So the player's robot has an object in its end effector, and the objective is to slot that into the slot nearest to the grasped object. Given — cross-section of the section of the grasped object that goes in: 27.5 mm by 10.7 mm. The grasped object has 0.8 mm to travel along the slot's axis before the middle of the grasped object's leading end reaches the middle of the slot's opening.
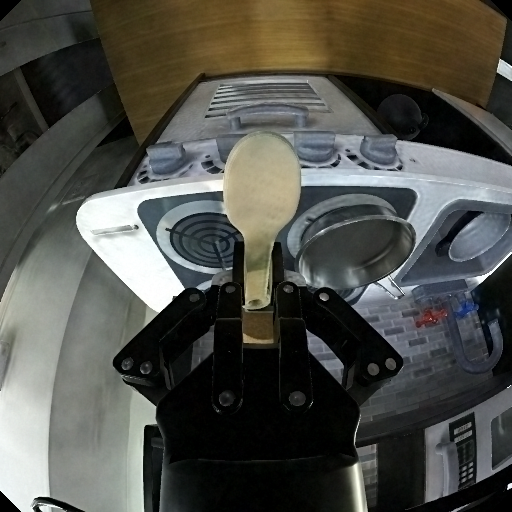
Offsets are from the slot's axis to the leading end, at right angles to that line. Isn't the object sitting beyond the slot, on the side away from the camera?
No
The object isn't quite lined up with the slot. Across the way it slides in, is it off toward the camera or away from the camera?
toward
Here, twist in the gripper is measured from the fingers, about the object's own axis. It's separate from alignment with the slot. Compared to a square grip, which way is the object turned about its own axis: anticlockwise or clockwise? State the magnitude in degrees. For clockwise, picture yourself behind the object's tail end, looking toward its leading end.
Anticlockwise, 7°
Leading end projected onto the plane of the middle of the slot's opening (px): (254, 305)
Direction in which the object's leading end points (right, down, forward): [-0.04, 0.62, 0.78]
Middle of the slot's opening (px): (263, 304)
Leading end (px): (254, 305)
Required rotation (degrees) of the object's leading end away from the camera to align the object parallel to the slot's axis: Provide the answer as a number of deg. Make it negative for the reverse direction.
4
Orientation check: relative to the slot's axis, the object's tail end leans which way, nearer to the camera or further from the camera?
Further
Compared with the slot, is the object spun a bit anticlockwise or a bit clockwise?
anticlockwise
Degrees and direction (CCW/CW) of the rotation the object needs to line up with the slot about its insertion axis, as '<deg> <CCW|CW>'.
7 CW
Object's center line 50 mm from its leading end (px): (256, 275)
